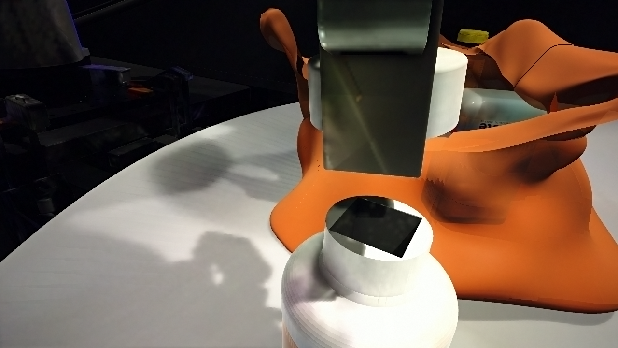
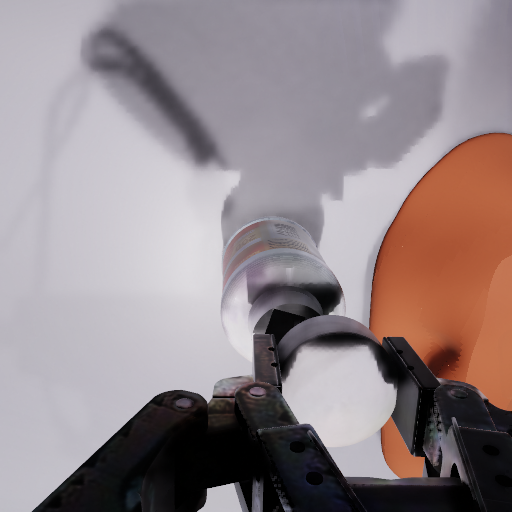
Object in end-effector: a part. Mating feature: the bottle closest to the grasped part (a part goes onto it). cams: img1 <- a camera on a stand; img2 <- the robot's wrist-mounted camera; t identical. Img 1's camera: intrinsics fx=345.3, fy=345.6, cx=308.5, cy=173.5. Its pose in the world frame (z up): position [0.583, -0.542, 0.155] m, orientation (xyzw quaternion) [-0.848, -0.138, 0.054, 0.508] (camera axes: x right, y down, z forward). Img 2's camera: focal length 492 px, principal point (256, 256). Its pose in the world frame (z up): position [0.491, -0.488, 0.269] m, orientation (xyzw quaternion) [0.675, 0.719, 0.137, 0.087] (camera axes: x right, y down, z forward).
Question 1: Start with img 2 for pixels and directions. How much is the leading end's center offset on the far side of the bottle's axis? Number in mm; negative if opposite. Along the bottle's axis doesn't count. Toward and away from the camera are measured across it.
-1.0
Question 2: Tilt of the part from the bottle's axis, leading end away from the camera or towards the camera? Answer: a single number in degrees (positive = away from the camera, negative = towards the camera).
+6
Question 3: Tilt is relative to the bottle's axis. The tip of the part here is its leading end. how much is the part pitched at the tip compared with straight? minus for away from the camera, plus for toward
-6°
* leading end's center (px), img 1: (381, 114)
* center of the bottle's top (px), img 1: (378, 223)
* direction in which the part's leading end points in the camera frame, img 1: [0.05, 0.88, 0.47]
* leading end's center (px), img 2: (328, 369)
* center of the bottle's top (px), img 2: (290, 339)
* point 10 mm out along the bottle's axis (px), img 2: (293, 351)
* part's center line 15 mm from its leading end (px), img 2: (337, 391)
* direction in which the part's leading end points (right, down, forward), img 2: [-0.04, -0.22, 0.98]
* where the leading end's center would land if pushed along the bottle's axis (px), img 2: (313, 329)
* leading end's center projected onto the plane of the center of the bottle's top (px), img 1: (367, 205)
